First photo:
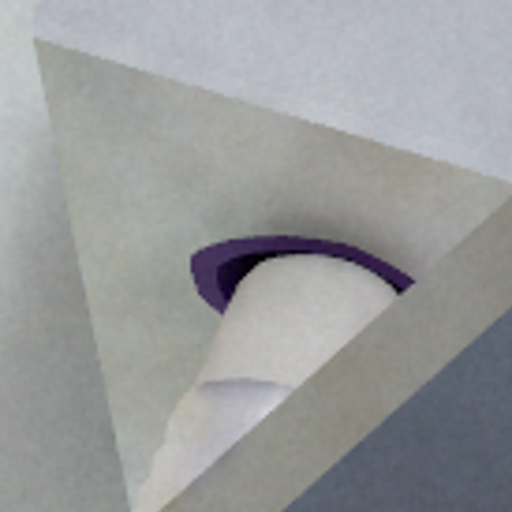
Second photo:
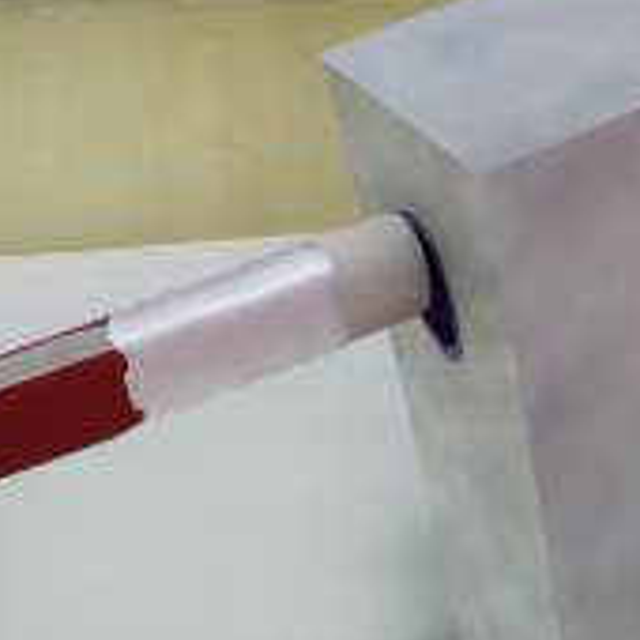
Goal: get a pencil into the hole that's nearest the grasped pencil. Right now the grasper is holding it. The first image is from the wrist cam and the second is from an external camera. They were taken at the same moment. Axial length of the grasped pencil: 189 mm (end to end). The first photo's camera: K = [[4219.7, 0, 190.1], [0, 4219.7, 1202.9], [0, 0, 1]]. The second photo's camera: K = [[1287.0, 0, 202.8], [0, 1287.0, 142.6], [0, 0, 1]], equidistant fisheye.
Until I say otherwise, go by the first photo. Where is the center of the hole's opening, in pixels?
x=331, y=315

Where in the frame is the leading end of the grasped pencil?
x=338, y=297

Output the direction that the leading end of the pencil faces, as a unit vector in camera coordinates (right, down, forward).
[0.37, -0.88, 0.29]

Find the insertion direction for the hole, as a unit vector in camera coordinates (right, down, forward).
[0.37, -0.89, 0.26]

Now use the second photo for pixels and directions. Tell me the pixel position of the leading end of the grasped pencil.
x=412, y=256

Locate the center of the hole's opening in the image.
x=423, y=282

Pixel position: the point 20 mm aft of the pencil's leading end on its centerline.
x=105, y=372

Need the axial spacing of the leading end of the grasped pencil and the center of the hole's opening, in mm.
0.6 mm

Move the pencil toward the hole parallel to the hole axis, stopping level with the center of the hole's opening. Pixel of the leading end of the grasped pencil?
x=420, y=252

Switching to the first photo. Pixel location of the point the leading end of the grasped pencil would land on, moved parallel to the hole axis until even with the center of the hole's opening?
x=344, y=284

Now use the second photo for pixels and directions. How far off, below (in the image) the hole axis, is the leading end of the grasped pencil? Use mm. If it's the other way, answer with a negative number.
-1.8

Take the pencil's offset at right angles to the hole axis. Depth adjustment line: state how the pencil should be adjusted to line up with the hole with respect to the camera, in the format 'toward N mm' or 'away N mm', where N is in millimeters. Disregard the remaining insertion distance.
away 1.9 mm

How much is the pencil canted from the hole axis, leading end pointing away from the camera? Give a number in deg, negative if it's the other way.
+1.3
